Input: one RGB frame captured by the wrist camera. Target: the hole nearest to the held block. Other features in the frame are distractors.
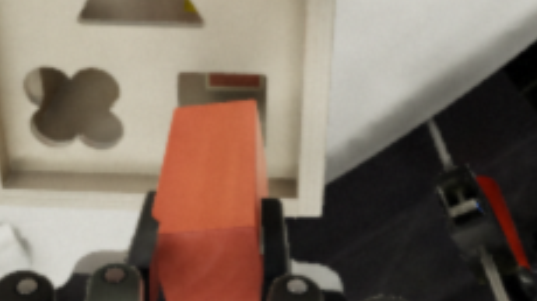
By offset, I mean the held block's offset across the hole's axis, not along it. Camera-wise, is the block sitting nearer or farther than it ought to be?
nearer
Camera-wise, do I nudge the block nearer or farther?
farther
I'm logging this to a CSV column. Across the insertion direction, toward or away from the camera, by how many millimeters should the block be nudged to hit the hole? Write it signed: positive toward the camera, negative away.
-7.6
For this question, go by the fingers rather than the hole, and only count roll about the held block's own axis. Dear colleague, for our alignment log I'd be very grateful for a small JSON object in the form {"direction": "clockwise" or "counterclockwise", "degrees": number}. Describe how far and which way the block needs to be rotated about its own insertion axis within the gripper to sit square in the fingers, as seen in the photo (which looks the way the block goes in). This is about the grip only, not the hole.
{"direction": "clockwise", "degrees": 11}
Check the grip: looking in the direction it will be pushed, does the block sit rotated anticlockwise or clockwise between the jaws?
It sits rotated anticlockwise between the jaws.
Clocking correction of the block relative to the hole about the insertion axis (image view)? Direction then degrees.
CW 9 deg
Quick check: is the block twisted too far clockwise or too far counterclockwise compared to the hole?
counterclockwise
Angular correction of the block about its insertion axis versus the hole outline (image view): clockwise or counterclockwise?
clockwise
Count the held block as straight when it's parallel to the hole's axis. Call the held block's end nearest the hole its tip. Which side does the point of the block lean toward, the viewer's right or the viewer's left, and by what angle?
The viewer's left, 2°
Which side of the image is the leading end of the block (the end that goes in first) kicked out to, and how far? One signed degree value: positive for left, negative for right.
2°
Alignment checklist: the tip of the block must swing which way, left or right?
right
